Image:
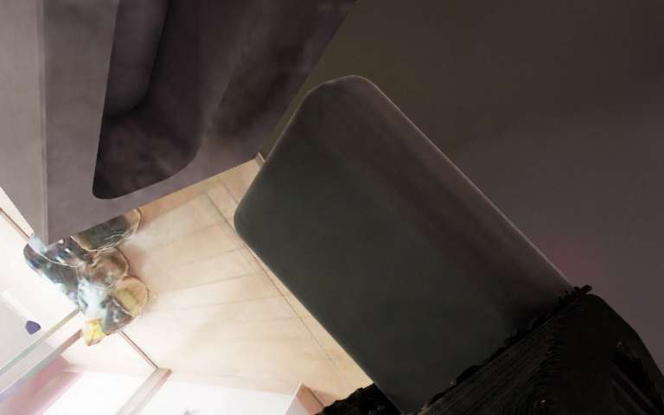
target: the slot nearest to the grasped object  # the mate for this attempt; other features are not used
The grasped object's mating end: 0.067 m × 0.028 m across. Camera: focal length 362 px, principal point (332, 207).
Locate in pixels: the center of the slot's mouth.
(171, 105)

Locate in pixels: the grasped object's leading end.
(280, 150)

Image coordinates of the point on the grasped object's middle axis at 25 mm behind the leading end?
(336, 209)

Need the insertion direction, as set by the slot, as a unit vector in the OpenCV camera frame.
[-0.64, -0.77, 0.07]

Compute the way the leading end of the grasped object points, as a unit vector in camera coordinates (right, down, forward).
[-0.69, -0.73, 0.06]

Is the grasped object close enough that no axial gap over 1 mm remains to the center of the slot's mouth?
No

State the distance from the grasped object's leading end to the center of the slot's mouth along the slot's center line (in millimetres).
15.6

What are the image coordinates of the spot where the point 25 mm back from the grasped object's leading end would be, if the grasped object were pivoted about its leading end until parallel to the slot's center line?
(332, 212)

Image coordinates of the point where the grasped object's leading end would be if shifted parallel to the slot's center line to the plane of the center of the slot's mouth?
(249, 112)

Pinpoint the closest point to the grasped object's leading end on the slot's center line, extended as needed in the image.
(213, 157)

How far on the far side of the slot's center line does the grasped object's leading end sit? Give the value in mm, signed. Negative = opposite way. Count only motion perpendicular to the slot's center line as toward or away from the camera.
29.2

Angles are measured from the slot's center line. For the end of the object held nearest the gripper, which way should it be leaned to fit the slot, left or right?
left

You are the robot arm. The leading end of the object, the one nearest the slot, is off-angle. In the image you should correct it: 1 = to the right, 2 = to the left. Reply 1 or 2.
1

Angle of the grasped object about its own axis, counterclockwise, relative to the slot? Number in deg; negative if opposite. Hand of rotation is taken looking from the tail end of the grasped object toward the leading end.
-1

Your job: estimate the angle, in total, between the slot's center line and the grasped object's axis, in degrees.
4
